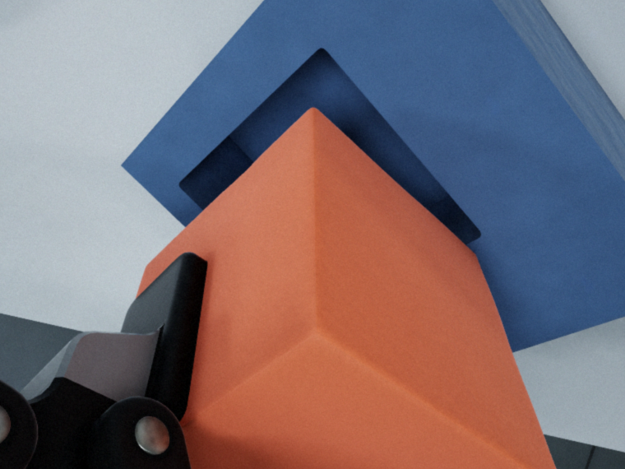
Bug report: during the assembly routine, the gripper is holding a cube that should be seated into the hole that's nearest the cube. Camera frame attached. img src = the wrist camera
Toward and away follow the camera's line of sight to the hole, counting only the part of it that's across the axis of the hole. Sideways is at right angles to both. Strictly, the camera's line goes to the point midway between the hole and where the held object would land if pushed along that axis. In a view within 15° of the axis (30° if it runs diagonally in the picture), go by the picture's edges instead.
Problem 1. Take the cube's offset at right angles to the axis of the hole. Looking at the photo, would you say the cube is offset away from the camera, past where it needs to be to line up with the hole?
Yes
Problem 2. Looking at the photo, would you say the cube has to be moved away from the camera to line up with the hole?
No
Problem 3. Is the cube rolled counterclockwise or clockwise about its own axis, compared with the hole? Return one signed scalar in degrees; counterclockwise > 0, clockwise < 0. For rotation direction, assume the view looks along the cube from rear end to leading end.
0.0
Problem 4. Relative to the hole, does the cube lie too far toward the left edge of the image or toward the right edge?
It lies too far toward the right edge.
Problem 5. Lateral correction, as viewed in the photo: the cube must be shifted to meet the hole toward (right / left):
Left
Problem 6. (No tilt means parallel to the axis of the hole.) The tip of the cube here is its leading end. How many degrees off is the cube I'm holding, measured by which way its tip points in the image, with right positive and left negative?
-18.5°
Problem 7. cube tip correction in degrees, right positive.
18.5
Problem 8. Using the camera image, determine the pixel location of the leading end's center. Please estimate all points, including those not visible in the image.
[310, 259]
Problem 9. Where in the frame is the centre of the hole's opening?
[317, 208]
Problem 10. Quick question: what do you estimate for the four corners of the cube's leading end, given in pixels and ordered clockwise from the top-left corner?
[144, 265], [313, 102], [477, 253], [309, 365]
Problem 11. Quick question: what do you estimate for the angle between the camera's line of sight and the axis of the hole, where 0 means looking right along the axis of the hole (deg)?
38.5 degrees
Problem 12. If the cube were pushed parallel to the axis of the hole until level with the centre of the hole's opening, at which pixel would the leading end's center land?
[327, 228]
